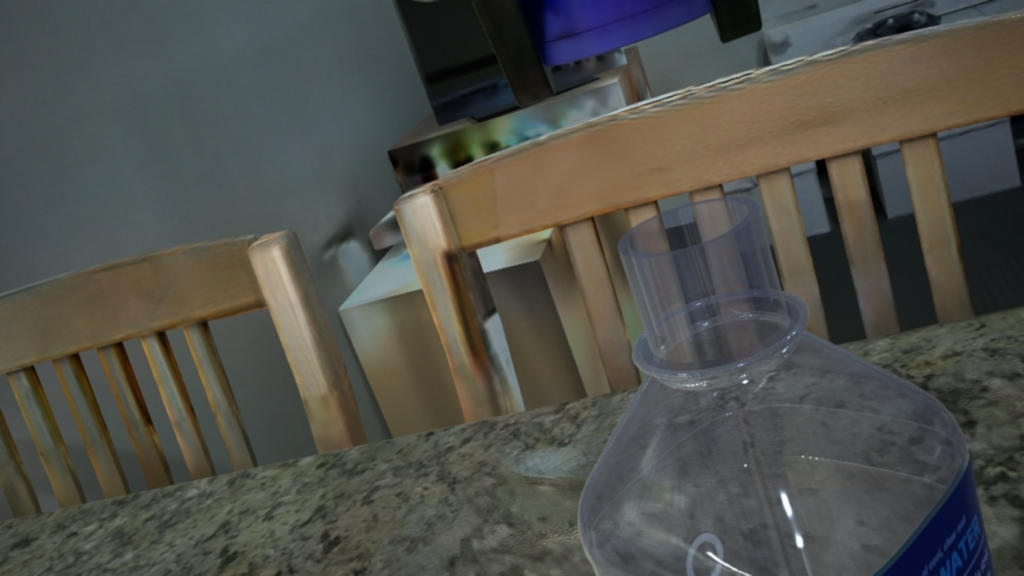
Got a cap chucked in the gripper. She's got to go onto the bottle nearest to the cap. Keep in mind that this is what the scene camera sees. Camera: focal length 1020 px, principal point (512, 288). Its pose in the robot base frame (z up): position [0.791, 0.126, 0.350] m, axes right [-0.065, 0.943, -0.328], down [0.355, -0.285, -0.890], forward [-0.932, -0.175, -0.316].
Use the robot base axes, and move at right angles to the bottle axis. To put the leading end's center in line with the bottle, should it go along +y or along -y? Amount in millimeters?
0.1 mm -y

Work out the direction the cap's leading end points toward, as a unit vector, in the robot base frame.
[0.04, 0.00, -1.00]

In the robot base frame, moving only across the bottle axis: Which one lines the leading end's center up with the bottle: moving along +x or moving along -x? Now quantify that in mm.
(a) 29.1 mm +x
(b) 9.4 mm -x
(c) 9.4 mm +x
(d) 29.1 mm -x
c

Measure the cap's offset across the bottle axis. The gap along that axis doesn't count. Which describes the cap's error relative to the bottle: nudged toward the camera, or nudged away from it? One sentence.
It's nudged away from the camera.

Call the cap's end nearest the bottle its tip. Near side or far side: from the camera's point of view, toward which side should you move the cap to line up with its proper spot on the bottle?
Near side

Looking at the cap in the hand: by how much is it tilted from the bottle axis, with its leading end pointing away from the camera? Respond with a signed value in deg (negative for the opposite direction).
-2

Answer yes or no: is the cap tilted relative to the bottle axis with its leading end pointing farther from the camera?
no

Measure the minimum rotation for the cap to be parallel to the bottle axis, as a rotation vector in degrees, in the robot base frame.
[0, 2, 0]

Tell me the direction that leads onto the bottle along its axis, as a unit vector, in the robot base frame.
[0.00, 0.00, -1.00]
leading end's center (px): (629, 35)
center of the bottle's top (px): (686, 226)
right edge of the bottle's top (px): (758, 204)
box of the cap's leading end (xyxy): [543, 5, 717, 66]
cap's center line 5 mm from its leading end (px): (621, 7)
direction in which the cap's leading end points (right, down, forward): [0.32, 0.90, 0.28]
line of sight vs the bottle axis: 72°
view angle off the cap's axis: 85°
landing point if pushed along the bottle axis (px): (682, 210)
